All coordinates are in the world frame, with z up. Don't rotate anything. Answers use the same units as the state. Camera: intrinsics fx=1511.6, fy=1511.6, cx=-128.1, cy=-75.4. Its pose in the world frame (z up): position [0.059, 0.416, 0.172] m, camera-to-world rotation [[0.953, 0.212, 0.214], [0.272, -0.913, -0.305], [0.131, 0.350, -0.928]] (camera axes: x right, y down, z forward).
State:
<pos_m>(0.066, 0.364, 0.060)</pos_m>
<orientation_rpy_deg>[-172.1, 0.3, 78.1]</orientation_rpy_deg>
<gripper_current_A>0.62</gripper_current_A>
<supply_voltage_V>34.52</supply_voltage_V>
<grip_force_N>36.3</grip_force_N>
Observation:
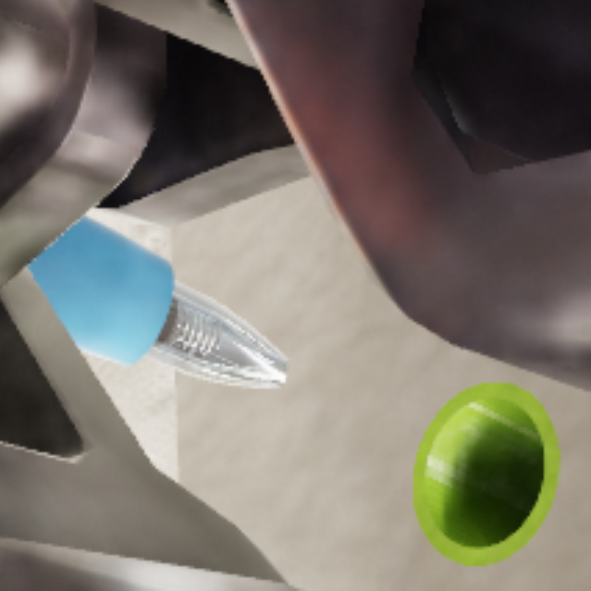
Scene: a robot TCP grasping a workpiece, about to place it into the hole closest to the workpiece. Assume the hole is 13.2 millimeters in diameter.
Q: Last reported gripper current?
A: 0.62 A

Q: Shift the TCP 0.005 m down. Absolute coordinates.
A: (0.066, 0.364, 0.055)
